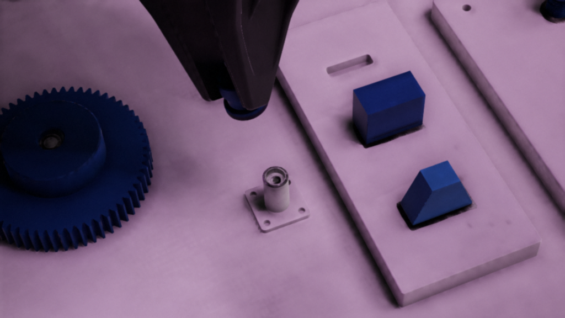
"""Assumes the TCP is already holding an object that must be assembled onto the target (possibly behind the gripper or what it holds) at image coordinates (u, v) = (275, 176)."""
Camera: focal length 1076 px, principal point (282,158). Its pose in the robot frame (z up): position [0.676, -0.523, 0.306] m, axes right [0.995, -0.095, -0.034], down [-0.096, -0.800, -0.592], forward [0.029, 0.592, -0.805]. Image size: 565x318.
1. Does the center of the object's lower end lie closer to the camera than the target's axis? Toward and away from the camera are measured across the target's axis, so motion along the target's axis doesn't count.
No

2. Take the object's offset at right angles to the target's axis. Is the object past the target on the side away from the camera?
Yes

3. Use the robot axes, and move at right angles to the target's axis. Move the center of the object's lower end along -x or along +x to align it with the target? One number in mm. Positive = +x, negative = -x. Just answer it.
7

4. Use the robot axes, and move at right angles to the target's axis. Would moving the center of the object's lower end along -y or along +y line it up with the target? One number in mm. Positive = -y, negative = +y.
8

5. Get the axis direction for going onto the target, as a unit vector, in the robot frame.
[0.00, 0.00, -1.00]

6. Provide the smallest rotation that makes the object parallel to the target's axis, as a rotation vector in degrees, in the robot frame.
[0, 11, 0]

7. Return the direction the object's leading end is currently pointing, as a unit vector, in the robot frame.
[0.19, -0.01, -0.98]

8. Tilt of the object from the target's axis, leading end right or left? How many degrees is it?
Right, 11°

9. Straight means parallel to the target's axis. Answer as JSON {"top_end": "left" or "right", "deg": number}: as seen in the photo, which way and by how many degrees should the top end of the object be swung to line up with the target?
{"top_end": "right", "deg": 11}

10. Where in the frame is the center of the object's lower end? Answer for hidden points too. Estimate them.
(247,103)

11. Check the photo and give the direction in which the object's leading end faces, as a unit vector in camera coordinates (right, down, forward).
[0.22, 0.57, 0.79]

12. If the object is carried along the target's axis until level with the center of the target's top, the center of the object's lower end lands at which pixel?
(252,157)
